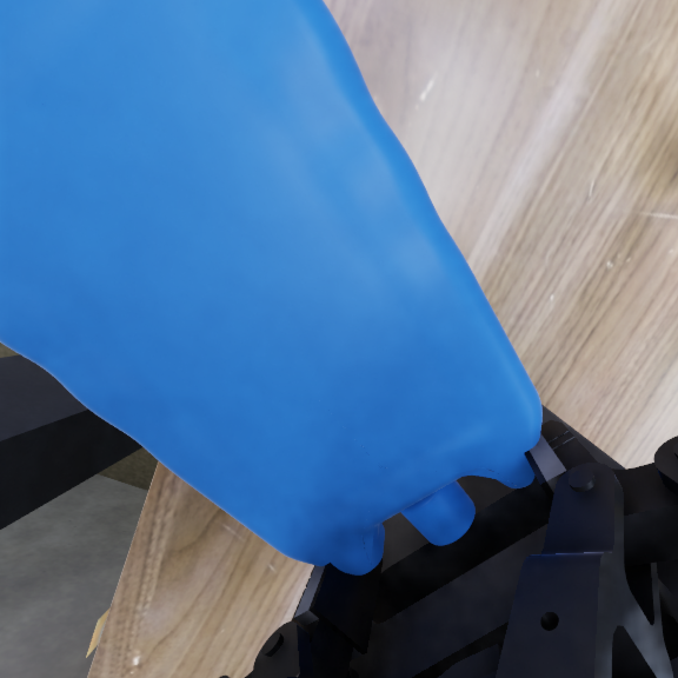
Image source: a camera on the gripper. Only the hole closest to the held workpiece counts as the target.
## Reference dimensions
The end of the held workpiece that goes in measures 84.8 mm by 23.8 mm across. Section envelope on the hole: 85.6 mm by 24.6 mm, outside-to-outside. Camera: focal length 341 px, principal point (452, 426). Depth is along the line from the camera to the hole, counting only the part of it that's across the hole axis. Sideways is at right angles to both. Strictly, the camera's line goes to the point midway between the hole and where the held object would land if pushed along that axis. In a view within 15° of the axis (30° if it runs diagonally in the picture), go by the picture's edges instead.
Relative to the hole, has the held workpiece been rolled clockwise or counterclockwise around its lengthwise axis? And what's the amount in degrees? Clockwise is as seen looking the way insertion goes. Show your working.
Across its leading end, its midline runs from (427, 534) to (476, 507)
Matched to the hole, that would run from (427, 536) to (475, 506)
So it's rolled about 5° clockwise
Final answer: 5 deg clockwise

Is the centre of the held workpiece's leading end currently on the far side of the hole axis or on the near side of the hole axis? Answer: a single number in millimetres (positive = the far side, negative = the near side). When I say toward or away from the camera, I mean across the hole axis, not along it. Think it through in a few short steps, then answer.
Leading end at (451, 521), hole at (467, 542)
Gap along the axis ≈ 15.1 mm
Pushed straight in, it lands at (474, 549)
Its miss has a component of 9.6 px to the near side
Scale that way ≈ 1.83 px/mm
Offset = 9.6 / 1.83 = 5.2 mm
Final answer: -5.2

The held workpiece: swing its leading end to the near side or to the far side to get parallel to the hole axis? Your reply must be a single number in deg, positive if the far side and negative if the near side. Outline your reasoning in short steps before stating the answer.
Leading end at (451, 521)
50 mm back along its center line: (354, 409)
If it were straight, that would be at (357, 403)
The difference has a component of 2.4 px to the near side
At about 0.62 px/mm, that's 2.4 / 0.62 = 3.9 mm
Its tail end leans asin(3.9 / 50) = 4° that way, so its leading end points to the far side
Final answer: -4
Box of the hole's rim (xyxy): [370, 471, 579, 621]
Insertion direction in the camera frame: [0.53, 0.76, 0.37]
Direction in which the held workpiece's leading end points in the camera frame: [0.52, 0.73, 0.44]
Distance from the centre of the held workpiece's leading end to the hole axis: 5.2 mm
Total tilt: 5 deg
